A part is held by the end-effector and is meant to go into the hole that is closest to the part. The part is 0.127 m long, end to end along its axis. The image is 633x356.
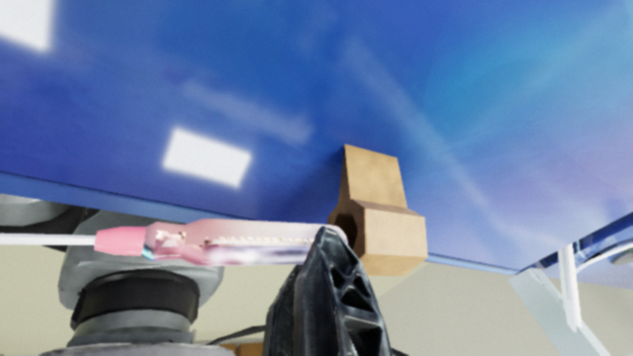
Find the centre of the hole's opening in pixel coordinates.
(343, 233)
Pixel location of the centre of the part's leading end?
(340, 244)
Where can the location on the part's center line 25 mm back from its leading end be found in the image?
(293, 243)
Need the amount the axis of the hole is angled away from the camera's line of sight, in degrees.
57
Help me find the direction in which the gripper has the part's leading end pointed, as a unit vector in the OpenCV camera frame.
[0.82, 0.15, 0.56]
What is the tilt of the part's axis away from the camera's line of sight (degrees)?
50
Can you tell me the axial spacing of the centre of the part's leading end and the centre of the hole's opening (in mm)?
1.6
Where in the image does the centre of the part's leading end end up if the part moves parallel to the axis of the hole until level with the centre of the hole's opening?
(343, 244)
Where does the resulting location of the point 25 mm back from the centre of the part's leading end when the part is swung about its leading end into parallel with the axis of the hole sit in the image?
(290, 240)
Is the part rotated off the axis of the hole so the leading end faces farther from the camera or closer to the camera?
Farther
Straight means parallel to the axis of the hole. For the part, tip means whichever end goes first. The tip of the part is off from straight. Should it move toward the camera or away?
toward
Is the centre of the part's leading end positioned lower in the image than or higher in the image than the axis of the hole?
Lower
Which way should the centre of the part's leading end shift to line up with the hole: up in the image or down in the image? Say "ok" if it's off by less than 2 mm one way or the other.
Up
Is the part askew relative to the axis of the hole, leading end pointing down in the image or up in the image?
Up
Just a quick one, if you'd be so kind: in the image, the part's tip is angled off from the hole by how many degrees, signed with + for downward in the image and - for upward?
-2°
